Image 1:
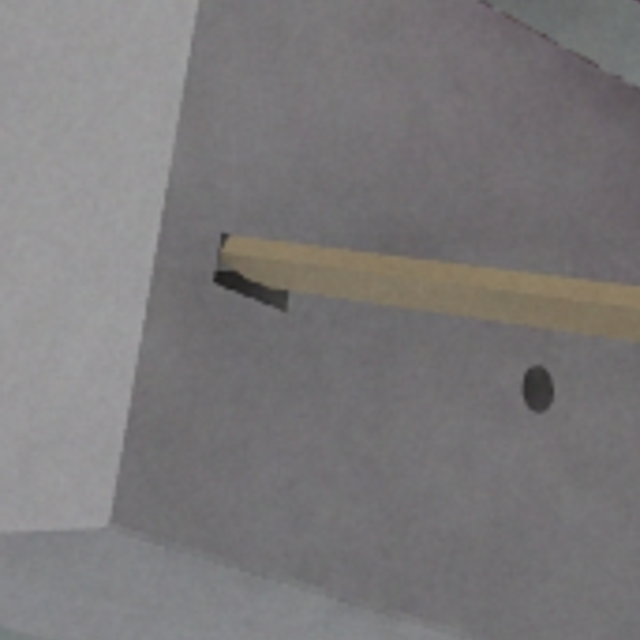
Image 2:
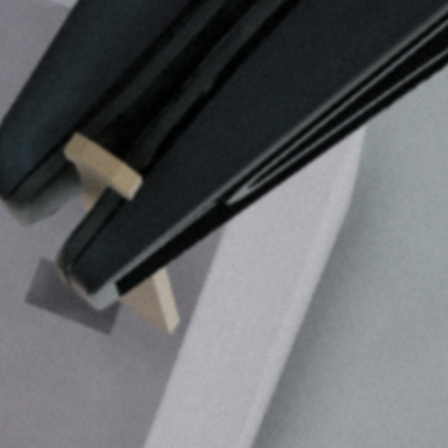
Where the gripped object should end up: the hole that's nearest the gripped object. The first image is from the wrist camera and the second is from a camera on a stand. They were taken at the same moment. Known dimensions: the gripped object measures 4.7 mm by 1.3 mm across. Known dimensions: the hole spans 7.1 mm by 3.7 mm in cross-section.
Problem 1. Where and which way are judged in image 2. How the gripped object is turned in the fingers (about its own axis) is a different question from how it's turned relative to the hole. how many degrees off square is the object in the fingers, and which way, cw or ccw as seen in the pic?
9° ccw
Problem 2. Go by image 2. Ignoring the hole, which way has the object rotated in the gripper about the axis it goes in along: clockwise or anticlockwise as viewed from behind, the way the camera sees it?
anticlockwise
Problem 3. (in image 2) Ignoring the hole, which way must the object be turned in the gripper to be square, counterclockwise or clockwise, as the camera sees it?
It must be turned clockwise in the gripper.
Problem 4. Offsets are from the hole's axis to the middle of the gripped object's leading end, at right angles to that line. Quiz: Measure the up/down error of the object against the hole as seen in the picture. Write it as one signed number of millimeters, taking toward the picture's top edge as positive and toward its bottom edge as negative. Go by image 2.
-0.7 mm
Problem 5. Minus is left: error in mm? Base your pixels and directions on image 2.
6.9 mm
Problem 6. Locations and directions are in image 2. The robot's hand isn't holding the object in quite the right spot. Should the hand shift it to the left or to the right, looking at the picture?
It should shift it to the left.
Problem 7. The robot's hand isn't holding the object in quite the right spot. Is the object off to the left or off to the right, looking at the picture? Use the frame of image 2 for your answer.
It's off to the right.
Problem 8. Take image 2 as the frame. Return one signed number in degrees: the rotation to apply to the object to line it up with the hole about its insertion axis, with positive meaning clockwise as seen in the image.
-13
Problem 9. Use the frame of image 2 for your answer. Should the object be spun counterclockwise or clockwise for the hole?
Counterclockwise
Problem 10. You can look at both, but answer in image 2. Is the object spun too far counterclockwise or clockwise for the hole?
Clockwise
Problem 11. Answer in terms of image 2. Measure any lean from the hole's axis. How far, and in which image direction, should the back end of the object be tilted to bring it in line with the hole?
9° to the left
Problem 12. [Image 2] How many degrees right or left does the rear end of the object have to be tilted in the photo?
9° left.
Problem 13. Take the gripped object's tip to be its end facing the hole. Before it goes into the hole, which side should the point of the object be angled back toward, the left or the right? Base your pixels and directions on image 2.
It should be angled back toward the right.
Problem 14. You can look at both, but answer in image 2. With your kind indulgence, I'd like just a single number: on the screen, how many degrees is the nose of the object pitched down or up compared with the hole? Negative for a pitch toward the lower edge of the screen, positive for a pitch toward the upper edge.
-9°
